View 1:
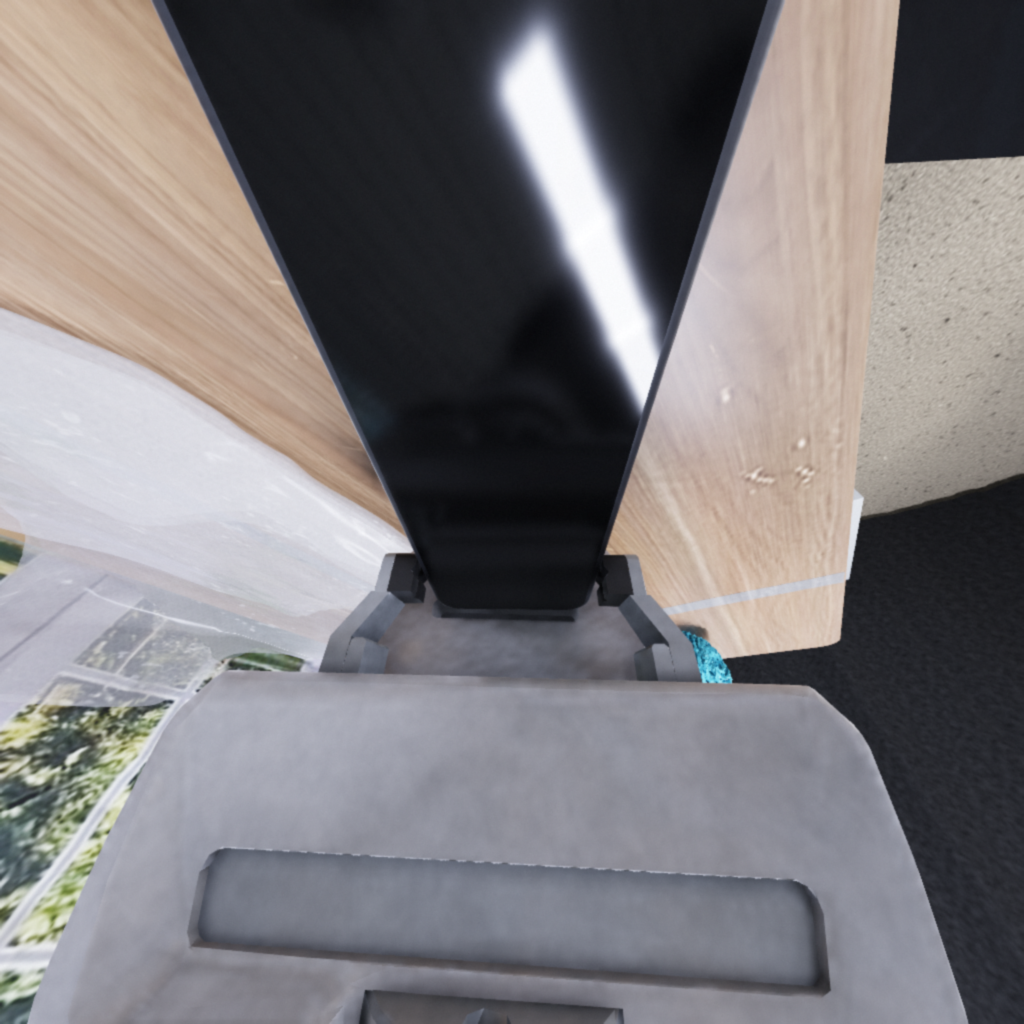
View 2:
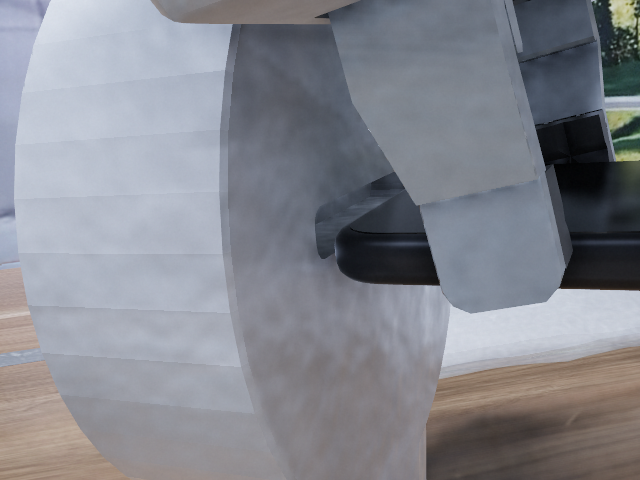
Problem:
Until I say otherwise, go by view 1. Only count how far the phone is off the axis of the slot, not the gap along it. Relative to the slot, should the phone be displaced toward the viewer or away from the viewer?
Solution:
Toward the viewer
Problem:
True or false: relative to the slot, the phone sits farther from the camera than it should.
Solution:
True
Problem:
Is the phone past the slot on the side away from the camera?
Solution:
Yes
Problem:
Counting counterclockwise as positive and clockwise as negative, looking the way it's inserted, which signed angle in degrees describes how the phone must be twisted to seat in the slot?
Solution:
-2°
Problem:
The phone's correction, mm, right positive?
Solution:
-5.1 mm
